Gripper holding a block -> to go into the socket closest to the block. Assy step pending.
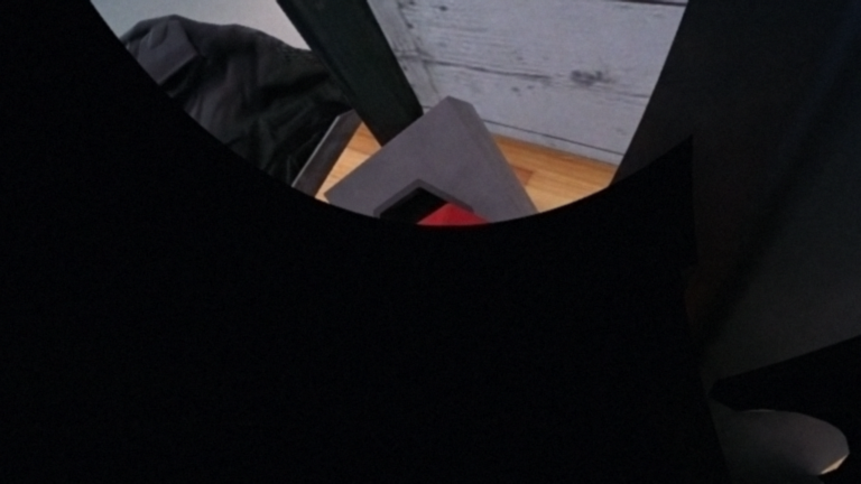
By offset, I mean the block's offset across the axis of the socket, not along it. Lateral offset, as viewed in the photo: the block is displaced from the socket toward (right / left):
Right

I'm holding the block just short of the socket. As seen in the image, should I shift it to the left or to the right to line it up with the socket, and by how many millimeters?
To the left, 18 mm

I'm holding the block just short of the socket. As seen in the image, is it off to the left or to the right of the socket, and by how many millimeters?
To the right, 18 mm

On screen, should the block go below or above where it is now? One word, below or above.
above

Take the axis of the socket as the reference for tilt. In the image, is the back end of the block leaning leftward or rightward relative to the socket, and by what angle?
Rightward, 13°

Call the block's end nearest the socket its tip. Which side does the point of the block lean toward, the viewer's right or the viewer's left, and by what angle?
The viewer's left, 13°
